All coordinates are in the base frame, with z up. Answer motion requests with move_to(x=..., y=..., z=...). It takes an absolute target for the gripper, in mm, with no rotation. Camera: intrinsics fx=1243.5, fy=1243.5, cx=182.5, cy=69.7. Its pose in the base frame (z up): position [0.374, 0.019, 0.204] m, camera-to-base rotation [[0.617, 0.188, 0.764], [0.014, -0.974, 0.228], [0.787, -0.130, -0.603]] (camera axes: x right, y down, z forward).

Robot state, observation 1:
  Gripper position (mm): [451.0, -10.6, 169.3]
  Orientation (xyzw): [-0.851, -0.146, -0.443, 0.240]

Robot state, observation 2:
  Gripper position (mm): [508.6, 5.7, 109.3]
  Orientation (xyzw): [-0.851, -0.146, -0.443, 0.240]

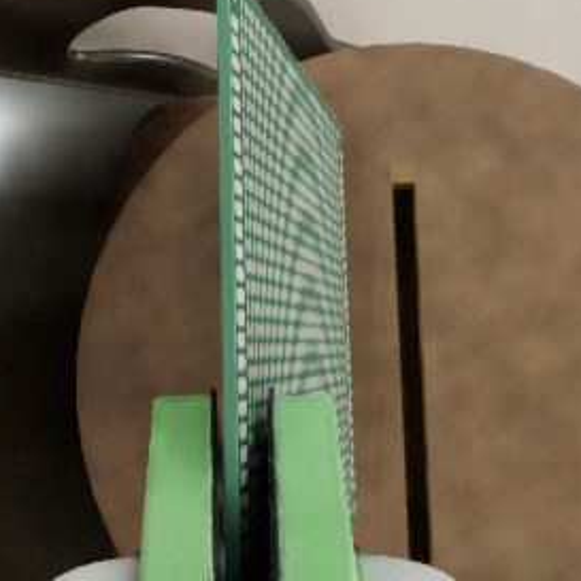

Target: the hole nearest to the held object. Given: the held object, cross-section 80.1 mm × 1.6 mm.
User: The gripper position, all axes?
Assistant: [508.6, 5.7, 109.3]
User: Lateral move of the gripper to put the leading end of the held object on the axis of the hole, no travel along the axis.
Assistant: move_to(x=516.1, y=-7.5, z=120.9)
